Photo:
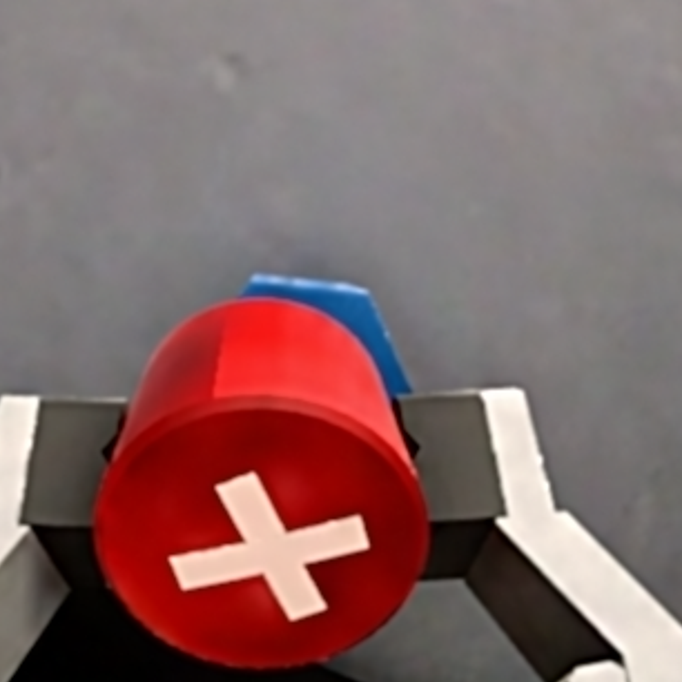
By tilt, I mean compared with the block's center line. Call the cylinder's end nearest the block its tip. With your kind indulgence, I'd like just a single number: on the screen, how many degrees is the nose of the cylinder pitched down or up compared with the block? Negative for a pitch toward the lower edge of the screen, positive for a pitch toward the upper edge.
+12.7°
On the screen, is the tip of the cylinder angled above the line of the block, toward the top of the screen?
Yes
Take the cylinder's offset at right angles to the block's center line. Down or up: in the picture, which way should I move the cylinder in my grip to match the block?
up
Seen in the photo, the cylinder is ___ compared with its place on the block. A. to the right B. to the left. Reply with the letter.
B
